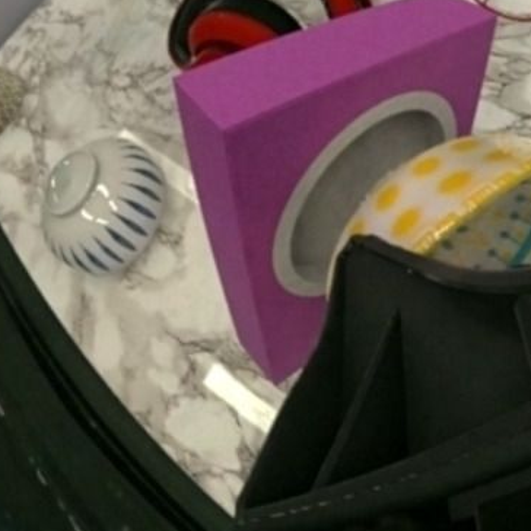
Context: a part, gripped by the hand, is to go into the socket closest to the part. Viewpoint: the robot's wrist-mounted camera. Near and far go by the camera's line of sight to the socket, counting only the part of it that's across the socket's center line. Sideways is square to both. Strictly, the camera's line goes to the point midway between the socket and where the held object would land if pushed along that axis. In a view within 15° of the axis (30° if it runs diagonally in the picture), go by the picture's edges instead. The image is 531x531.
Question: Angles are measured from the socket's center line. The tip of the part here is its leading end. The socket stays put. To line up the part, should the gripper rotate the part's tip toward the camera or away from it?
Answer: Rotate the tip 10.9° toward the camera.
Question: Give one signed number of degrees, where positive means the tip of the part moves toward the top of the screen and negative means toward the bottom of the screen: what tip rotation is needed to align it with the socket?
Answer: -8.2
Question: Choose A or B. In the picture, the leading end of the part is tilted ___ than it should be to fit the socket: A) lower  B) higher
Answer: B
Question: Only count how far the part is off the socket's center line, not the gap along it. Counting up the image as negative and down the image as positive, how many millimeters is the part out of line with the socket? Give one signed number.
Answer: -7 mm
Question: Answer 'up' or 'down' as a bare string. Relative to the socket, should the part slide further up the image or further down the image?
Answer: down
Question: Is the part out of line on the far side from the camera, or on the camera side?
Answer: On the far side from the camera, 15 mm.
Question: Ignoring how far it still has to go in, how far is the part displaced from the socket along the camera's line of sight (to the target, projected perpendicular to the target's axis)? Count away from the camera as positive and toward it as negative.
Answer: +15 mm
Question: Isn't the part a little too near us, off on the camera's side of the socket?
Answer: No
